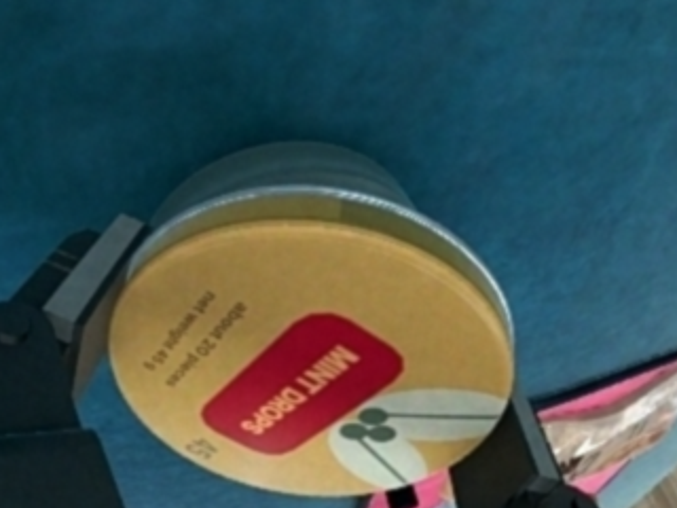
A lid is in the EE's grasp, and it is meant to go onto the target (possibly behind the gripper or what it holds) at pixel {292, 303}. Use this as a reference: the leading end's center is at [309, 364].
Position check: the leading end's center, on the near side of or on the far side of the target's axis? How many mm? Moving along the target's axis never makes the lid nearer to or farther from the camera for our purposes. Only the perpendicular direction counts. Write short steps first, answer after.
Leading end at [309, 364], target at [292, 303]
Gap along the axis ≈ 26.8 mm
Pushed straight on, it lands at [280, 271]
Its miss has a component of 34.3 px to the near side
Scale that way ≈ 2.95 px/mm
Offset = 34.3 / 2.95 = 11.6 mm
Final answer: 11.6 mm to the near side
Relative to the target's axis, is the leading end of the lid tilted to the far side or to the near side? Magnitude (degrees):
10° to the far side
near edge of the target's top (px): [254, 180]
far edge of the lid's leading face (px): [335, 469]
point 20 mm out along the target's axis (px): [313, 368]
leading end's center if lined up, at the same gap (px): [321, 393]
